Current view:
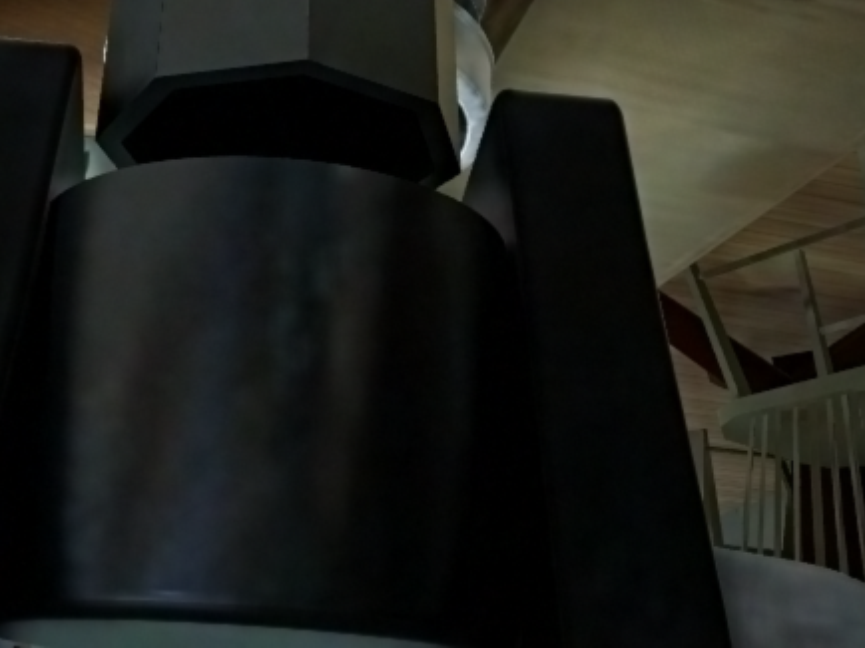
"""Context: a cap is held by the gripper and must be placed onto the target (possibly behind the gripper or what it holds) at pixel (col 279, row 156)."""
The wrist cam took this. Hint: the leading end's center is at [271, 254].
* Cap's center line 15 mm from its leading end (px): [253, 537]
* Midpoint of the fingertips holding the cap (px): [273, 170]
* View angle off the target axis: 62°
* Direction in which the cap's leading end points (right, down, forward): [0.06, -0.88, 0.47]
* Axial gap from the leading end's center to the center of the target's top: 6.5 mm
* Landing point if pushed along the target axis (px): [275, 151]
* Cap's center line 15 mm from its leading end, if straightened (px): [259, 533]
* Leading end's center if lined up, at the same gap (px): [275, 258]
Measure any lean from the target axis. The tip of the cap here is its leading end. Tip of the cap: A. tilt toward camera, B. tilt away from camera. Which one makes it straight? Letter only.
B
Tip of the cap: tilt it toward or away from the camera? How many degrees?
Away, 3°
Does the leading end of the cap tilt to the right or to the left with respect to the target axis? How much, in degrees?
Right, 1°
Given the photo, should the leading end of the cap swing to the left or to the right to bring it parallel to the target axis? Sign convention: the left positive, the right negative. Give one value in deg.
1
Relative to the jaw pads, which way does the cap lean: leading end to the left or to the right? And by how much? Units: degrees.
Left, 1°
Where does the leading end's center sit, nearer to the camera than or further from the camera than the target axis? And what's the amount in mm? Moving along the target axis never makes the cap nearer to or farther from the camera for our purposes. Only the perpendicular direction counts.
Nearer, 0.6 mm
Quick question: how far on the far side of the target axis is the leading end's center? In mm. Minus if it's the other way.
-0.6
